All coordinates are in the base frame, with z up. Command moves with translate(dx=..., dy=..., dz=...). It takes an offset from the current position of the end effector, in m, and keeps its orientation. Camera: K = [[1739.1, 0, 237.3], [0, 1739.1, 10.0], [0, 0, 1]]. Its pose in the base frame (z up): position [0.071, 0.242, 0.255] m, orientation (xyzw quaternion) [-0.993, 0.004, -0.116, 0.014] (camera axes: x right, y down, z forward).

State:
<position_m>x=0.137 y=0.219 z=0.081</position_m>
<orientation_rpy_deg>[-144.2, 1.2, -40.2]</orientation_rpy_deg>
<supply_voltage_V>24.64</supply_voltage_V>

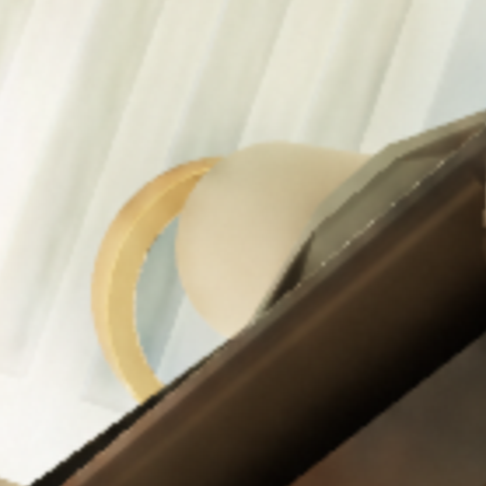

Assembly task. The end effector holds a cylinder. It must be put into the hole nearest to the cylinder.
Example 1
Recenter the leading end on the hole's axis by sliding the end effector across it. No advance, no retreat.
translate(dx=-0.004, dy=-0.008, dz=0.000)
